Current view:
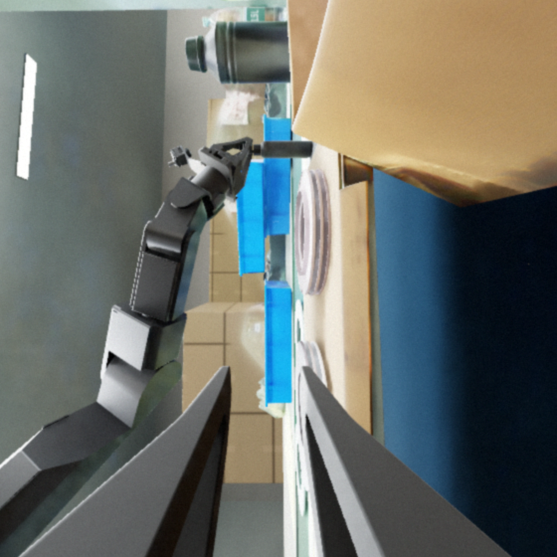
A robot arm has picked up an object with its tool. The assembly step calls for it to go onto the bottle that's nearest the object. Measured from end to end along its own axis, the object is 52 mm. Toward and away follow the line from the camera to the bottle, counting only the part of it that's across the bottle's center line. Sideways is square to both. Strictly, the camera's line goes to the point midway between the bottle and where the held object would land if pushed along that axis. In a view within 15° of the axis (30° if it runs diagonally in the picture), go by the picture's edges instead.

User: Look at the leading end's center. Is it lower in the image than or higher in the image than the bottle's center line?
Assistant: Higher
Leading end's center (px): (252, 146)
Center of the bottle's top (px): (253, 149)
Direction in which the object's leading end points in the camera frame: [1.00, -0.01, 0.01]
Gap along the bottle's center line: 2.2 mm
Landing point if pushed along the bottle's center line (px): (253, 146)
